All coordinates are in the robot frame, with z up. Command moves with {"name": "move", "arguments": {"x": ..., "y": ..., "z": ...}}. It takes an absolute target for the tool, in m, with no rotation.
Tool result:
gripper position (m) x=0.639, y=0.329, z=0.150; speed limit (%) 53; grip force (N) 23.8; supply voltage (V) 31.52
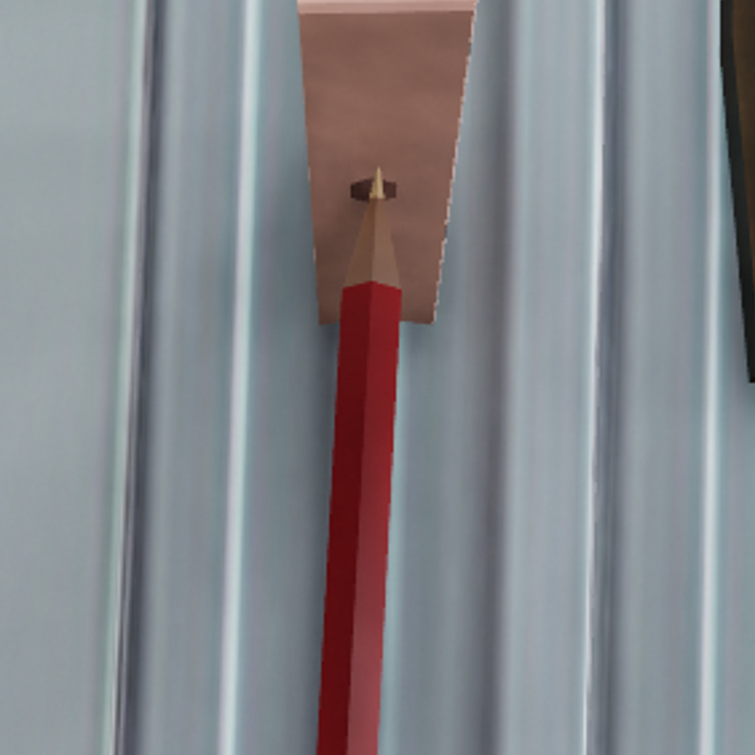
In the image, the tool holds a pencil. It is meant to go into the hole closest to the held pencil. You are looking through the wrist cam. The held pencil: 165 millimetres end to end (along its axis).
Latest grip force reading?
23.8 N
